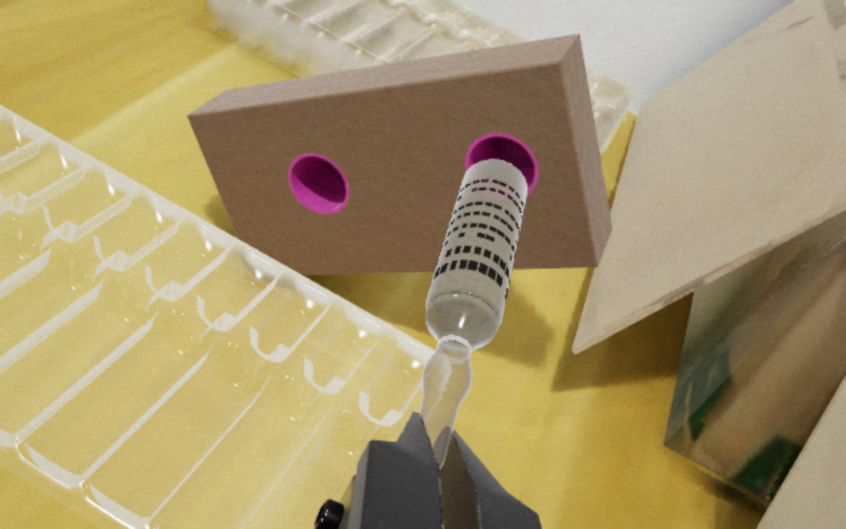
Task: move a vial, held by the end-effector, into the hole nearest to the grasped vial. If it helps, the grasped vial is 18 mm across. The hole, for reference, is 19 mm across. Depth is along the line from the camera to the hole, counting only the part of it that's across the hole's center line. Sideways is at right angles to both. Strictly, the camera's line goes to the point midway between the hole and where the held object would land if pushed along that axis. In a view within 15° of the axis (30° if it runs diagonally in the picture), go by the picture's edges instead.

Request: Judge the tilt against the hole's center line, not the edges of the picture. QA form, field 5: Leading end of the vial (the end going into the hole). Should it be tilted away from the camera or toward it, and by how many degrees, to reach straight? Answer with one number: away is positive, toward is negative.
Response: 3°
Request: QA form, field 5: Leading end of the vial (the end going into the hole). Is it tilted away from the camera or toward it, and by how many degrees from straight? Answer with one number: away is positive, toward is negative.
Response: -3°
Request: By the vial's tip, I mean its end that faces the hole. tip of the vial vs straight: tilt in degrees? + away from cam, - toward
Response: -3°
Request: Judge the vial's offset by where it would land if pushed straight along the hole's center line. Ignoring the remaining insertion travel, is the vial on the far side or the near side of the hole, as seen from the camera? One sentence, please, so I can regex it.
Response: It is on the far side.
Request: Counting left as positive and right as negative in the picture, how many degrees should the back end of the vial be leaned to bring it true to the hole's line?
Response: 12°
